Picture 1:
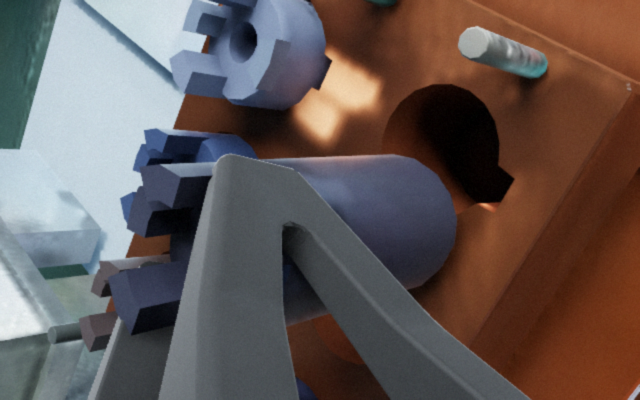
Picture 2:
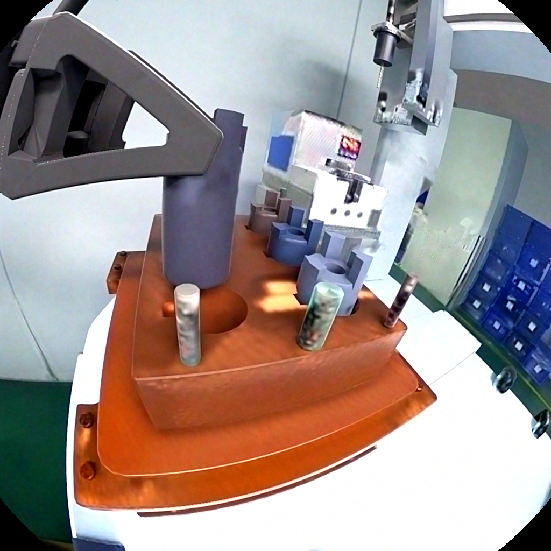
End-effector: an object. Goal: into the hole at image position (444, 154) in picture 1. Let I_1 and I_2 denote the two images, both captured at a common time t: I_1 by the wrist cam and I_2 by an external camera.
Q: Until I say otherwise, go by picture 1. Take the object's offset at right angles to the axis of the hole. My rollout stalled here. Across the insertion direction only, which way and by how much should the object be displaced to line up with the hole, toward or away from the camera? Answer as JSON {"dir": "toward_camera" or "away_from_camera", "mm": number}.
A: {"dir": "toward_camera", "mm": 7}

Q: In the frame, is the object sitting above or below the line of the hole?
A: Below

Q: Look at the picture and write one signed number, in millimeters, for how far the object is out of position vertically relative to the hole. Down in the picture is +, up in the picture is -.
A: +15 mm

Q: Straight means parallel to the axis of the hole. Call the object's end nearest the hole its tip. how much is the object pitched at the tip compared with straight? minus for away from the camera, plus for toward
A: +2°

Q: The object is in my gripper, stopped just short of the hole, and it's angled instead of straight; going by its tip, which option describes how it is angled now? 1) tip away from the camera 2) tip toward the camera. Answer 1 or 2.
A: 2

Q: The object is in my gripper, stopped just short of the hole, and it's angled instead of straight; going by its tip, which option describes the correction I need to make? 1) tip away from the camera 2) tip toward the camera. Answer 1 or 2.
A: 1

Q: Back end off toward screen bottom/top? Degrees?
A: Toward screen bottom, 3°

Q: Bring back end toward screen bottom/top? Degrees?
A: Toward screen top, 3°

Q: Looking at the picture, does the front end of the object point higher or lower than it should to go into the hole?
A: higher
